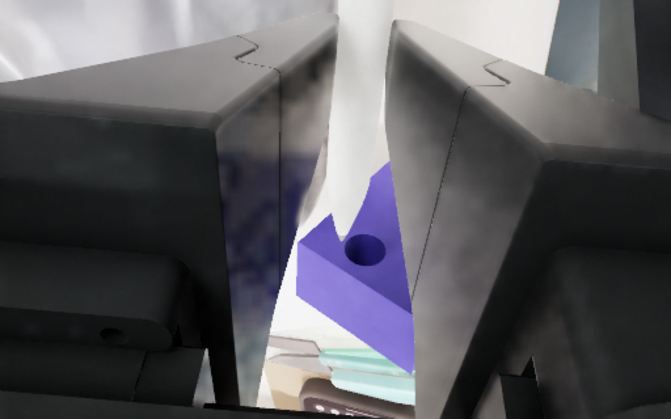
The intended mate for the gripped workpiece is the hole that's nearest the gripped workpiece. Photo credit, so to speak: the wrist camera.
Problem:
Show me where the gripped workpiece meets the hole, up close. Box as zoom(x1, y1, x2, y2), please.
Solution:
zoom(200, 130, 430, 360)
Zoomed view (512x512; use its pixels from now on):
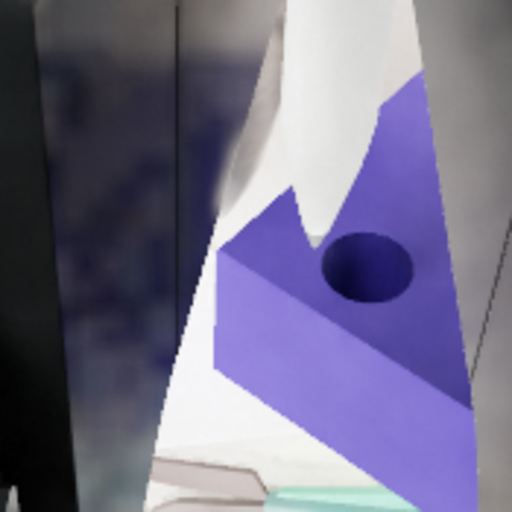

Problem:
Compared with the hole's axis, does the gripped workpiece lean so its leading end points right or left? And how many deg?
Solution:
0°

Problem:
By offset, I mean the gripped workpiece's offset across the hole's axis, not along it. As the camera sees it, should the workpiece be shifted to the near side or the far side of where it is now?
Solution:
the far side

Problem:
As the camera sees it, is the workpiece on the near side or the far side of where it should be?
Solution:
the near side

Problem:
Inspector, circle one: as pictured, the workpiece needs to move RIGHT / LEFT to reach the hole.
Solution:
Right

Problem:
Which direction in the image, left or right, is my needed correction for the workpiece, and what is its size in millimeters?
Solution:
Right, 7 mm
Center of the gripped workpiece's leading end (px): (314, 246)
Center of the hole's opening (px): (367, 267)
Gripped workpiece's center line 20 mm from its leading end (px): (327, 122)
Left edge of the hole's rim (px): (320, 261)
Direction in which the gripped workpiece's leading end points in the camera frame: [-0.06, 0.69, 0.72]
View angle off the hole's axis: 41°
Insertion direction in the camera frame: [-0.06, 0.69, 0.72]
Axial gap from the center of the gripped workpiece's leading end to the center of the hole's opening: 14 mm
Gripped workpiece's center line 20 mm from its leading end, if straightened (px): (326, 122)
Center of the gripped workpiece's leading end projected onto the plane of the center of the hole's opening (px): (307, 319)
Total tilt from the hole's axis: 0°
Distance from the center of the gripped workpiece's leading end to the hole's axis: 12 mm
